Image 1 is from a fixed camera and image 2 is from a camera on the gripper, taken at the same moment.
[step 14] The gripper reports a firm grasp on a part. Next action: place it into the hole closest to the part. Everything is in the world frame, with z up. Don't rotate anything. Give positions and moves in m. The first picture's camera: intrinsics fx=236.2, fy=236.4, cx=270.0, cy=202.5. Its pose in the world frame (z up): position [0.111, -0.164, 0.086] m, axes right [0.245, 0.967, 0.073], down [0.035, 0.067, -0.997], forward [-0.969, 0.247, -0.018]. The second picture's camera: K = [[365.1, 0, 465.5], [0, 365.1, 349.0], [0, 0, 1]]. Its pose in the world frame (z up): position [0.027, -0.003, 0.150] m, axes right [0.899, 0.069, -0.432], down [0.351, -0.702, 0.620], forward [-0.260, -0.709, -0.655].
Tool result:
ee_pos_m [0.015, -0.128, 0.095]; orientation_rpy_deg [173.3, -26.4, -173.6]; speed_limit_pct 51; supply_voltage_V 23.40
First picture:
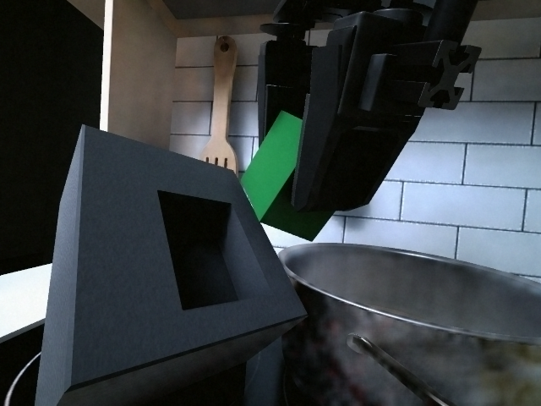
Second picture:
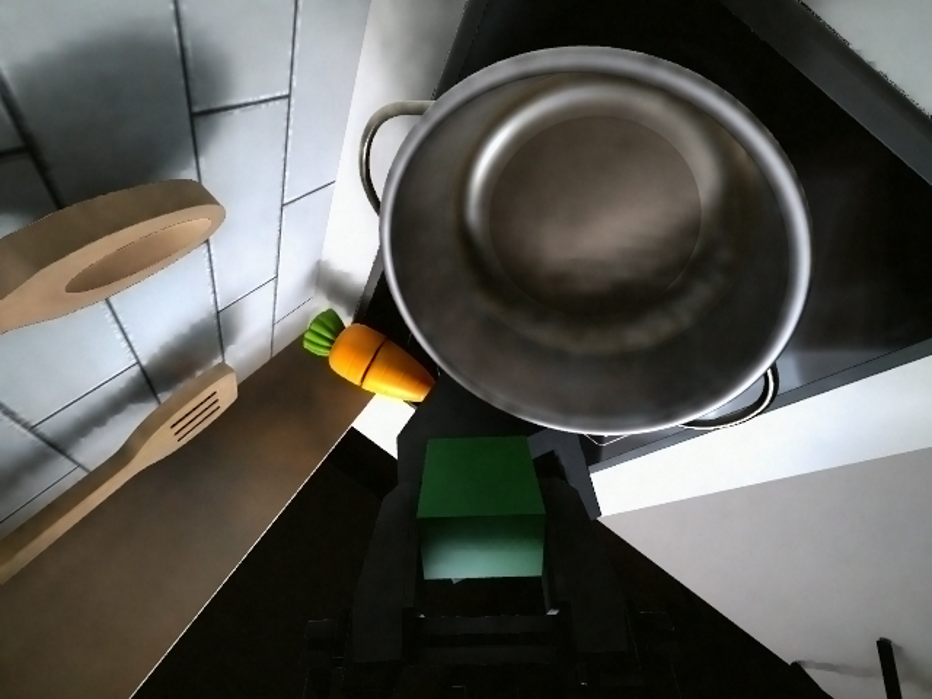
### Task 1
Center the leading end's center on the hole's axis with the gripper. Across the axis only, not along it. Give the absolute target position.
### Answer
[0.040, -0.150, 0.089]

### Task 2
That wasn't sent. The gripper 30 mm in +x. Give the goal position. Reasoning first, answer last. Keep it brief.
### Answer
Now at [0.015, -0.128, 0.095]
Move by [0.030, 0.000, 0.000]
x: 0.015 + 0.030 = 0.045
y: -0.128 + 0.000 = -0.128
z: 0.095 + 0.000 = 0.095
Final answer: [0.045, -0.128, 0.095]
